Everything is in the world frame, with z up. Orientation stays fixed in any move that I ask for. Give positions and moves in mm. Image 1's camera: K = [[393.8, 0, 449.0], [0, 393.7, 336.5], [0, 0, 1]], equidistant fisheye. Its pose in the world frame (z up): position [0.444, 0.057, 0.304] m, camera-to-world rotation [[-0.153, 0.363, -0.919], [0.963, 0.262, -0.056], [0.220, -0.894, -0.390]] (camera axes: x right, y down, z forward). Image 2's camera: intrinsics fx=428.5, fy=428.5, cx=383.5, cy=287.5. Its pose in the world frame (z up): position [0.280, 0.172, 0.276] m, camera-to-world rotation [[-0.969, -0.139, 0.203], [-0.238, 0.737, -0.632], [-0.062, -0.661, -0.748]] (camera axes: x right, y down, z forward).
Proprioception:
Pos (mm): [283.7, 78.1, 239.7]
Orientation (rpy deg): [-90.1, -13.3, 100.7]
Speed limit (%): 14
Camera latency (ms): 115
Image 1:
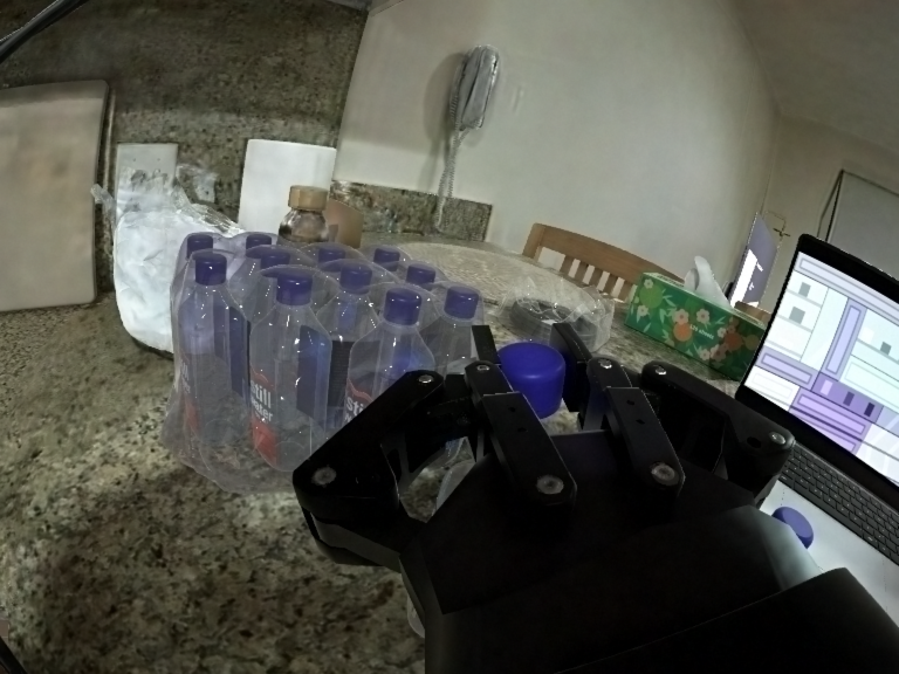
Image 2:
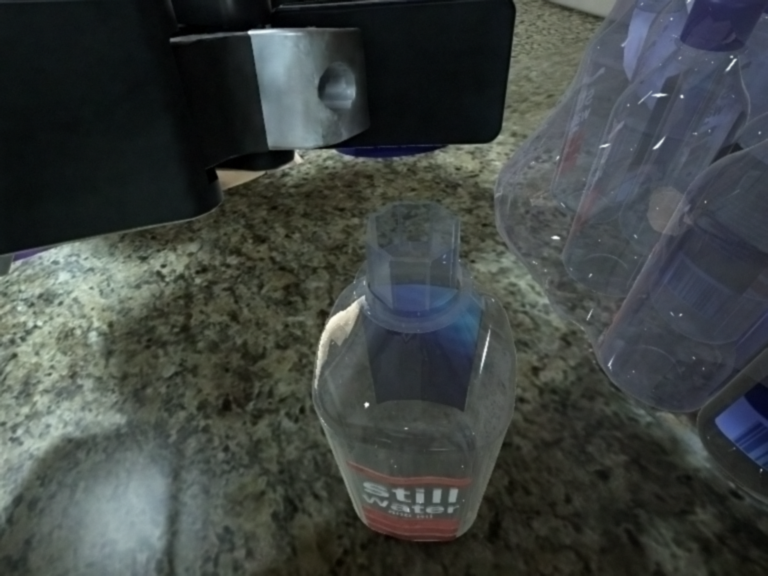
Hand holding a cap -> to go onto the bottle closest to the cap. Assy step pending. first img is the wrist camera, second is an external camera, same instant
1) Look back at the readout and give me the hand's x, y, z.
[283.7, 78.1, 239.7]
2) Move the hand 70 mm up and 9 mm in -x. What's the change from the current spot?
[-9.0, 0.0, 70.0]
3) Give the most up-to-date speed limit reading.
14%
